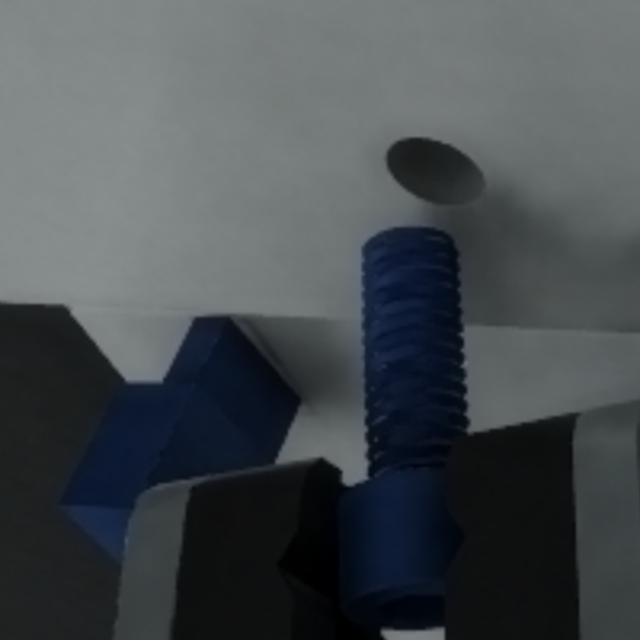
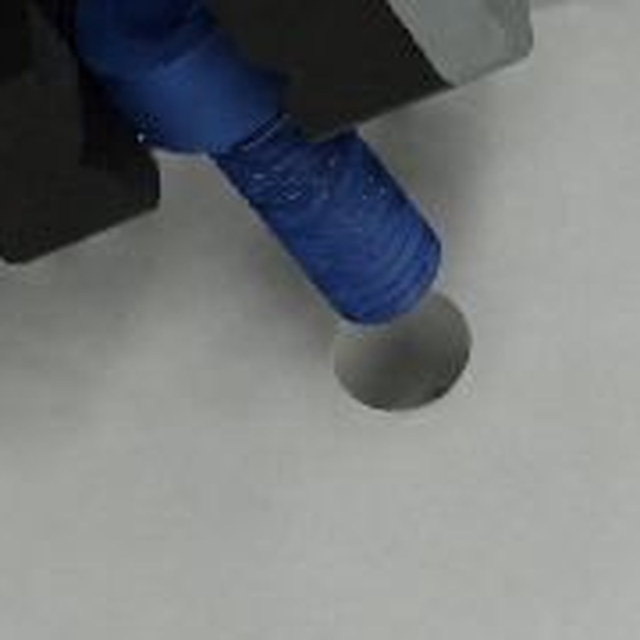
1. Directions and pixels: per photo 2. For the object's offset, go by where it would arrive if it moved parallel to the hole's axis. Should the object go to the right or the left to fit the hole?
It should go to the left.
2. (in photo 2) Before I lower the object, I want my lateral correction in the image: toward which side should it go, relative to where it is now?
The left.
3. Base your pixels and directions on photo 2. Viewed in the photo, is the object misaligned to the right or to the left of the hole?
Right
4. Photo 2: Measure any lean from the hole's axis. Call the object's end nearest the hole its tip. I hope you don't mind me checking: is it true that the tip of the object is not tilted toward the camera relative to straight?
No
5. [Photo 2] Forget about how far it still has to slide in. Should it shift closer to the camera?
Yes
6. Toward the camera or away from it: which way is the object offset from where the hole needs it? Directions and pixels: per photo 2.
Away
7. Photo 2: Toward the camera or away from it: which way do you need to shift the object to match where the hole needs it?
Toward
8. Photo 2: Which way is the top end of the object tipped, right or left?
It's tipped left.
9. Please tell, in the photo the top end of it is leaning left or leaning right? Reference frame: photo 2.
left
